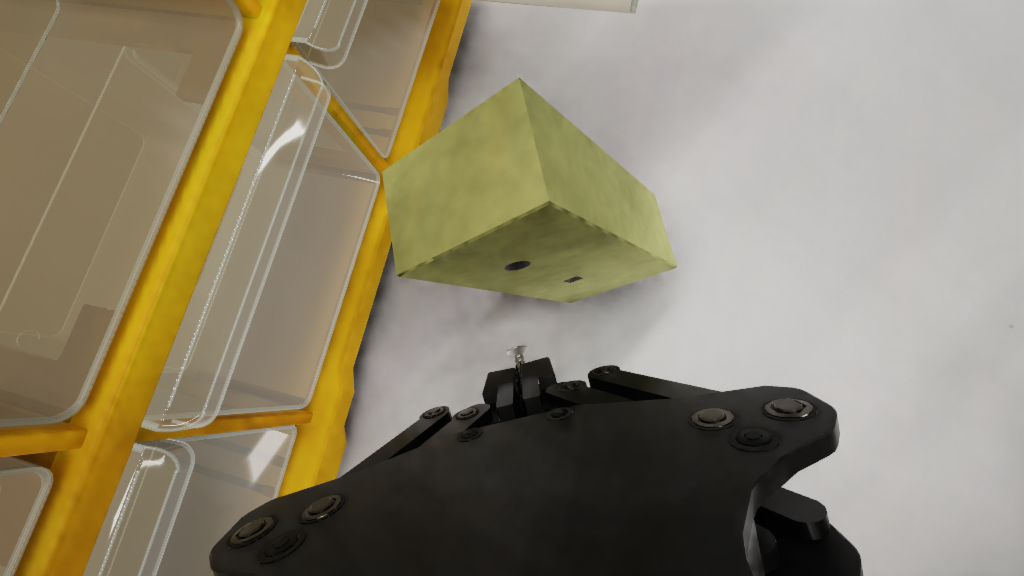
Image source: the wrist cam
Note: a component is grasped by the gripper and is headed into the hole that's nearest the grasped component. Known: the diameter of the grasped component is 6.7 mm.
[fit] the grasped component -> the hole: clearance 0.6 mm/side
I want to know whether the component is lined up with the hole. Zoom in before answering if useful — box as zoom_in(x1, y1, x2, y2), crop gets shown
zoom_in(400, 220, 560, 380)
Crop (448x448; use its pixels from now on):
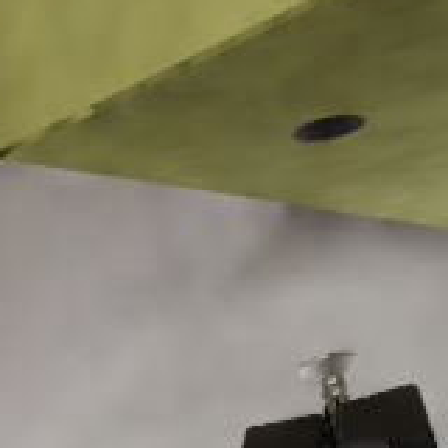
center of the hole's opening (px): (329, 128)
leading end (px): (327, 359)
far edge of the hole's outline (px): (330, 138)
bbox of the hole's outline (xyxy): [294, 115, 363, 140]
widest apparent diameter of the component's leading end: 60 px
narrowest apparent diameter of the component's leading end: 13 px
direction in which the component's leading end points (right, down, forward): [-0.21, -0.91, 0.35]
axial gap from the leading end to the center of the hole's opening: 25 mm
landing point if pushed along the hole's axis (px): (283, 145)
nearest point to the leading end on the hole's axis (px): (376, 346)
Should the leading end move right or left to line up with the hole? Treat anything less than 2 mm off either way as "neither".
right
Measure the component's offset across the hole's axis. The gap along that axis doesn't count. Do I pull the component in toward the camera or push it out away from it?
Pull it in toward the camera, 3 mm.
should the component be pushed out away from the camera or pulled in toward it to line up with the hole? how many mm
pulled in toward the camera, 3 mm
